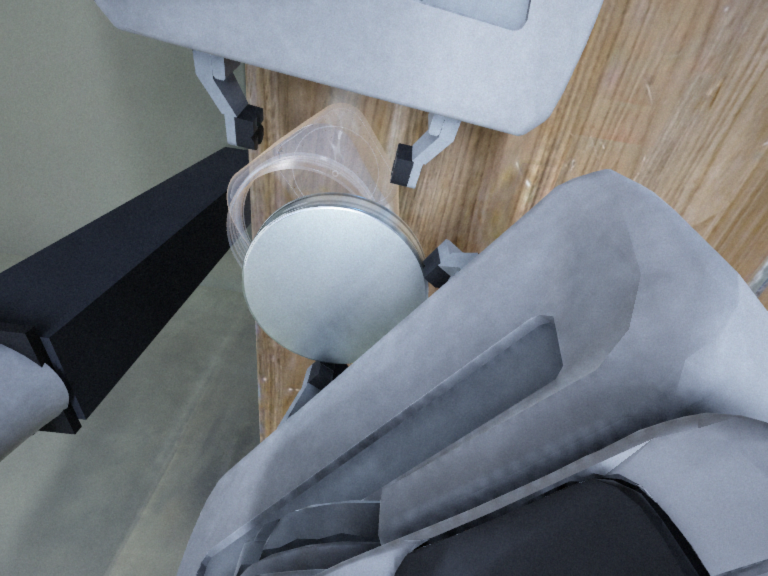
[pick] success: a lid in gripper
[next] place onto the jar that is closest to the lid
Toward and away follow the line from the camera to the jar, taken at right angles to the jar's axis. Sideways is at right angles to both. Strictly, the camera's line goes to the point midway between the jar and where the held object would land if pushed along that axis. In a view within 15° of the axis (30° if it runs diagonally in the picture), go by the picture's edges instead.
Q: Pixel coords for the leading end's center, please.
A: [339, 278]
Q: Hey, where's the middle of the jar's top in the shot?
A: [301, 242]
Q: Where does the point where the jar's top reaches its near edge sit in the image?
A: [324, 171]
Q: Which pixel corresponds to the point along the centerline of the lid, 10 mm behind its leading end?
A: [336, 289]
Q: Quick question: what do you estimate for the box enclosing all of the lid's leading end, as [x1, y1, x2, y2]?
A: [250, 191, 427, 346]
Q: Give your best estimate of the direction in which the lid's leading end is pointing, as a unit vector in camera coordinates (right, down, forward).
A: [0.02, -0.52, 0.85]
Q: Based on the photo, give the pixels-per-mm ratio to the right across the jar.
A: 2.0
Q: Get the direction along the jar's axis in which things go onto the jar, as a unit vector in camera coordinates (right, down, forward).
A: [0.02, -0.54, 0.84]
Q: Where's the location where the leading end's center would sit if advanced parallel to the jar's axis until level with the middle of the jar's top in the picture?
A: [344, 258]
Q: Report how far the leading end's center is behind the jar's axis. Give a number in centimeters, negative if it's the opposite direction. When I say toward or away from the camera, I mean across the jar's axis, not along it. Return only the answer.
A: +0.06
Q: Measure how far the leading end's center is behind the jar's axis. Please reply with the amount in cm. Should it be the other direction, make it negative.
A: +0.06
